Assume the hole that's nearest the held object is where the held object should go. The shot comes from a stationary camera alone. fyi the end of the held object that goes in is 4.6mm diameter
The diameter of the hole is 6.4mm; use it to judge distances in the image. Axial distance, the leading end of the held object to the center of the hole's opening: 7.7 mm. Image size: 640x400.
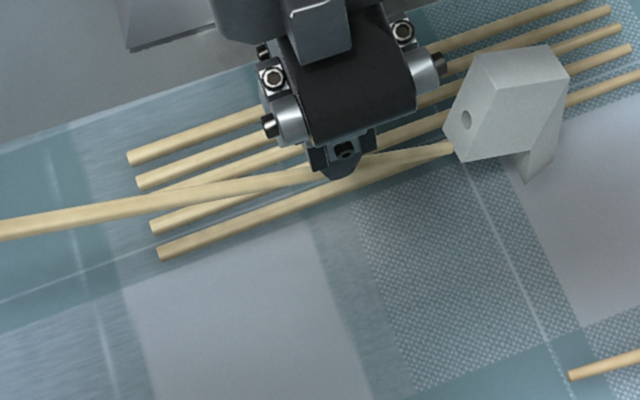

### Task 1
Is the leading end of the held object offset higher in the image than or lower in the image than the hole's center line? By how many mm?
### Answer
Lower, 8.2 mm
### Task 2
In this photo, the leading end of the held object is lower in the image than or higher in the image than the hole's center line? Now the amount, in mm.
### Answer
Lower, 8.2 mm
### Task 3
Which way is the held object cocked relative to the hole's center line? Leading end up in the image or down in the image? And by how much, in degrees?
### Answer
0°
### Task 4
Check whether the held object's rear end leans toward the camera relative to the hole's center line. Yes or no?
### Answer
No
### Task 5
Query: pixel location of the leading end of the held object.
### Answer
(451, 147)
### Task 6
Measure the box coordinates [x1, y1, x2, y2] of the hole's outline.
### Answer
[461, 110, 471, 129]
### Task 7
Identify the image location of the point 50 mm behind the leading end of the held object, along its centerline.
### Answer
(315, 172)
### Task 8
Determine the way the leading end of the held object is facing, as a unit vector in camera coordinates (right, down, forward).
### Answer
[0.91, -0.18, 0.37]
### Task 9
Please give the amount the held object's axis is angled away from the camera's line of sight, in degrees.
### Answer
61°
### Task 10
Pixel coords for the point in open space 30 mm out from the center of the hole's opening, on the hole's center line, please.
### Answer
(388, 133)
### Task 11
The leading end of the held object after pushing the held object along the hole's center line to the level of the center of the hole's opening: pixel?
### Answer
(471, 143)
